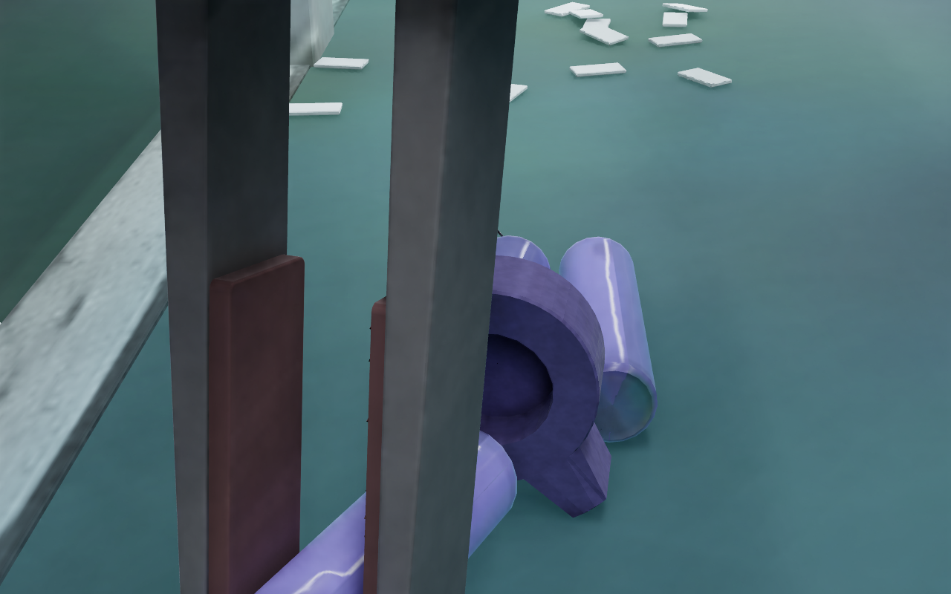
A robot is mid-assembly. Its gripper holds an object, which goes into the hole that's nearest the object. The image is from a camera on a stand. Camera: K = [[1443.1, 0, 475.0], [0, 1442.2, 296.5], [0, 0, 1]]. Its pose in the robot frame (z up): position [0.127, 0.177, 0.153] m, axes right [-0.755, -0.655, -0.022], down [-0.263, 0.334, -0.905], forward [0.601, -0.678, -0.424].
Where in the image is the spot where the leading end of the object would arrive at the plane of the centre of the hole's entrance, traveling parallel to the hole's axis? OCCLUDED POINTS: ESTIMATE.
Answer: (490, 392)
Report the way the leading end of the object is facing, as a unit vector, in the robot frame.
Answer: [0.32, -0.94, -0.12]
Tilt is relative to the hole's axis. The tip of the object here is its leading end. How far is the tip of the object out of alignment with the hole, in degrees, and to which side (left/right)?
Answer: 15 degrees, right
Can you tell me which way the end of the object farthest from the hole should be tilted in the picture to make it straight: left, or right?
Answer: Right
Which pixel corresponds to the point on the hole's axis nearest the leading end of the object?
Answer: (466, 471)
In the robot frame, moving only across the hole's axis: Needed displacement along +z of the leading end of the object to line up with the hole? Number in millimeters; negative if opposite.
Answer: 0
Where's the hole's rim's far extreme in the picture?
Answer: (474, 442)
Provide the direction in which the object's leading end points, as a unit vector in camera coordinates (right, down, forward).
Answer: [0.38, -0.29, 0.88]
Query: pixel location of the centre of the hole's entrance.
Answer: (489, 390)
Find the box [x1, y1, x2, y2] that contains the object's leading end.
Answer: [417, 422, 519, 525]
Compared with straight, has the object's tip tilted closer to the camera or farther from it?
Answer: Farther from the camera.
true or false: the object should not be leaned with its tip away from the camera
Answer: true
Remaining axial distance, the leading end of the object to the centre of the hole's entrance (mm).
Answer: 28 mm
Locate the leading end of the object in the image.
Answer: (467, 474)
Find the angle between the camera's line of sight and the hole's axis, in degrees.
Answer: 30°
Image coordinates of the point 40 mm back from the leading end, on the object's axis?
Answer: (357, 587)
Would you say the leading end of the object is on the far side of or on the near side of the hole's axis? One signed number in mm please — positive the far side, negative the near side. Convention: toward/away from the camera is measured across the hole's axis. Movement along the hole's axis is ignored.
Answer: 0
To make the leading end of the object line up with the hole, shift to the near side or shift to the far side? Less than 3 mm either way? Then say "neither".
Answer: neither
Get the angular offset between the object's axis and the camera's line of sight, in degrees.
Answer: 33°
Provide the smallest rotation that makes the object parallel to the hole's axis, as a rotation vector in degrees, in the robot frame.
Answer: [-6, -4, 14]
